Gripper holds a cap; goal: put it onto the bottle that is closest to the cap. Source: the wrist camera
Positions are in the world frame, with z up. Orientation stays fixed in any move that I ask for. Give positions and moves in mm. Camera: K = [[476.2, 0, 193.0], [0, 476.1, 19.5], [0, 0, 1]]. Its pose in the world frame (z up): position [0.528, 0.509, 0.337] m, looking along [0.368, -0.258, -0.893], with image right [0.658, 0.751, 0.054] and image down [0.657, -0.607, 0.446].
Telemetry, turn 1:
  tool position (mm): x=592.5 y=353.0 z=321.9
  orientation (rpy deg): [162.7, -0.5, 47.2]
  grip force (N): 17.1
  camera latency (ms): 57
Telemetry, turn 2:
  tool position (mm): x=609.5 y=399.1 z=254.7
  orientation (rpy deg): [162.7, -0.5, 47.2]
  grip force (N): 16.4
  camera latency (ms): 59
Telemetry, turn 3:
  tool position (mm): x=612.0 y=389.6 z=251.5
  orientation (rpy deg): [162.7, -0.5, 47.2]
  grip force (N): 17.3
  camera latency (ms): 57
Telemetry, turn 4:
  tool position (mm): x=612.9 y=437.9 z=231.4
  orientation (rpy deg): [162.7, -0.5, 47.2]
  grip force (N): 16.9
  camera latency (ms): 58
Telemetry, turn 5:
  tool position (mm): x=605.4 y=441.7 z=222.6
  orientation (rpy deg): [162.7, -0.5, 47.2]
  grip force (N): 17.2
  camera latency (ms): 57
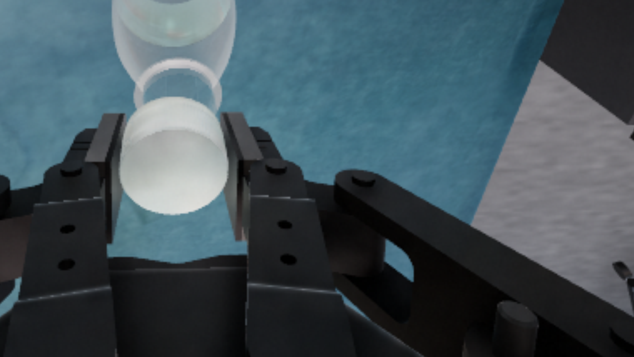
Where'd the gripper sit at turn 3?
x=612.0 y=389.6 z=251.5

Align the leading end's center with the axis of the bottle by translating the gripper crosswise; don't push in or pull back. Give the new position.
x=607.0 y=443.1 z=222.6
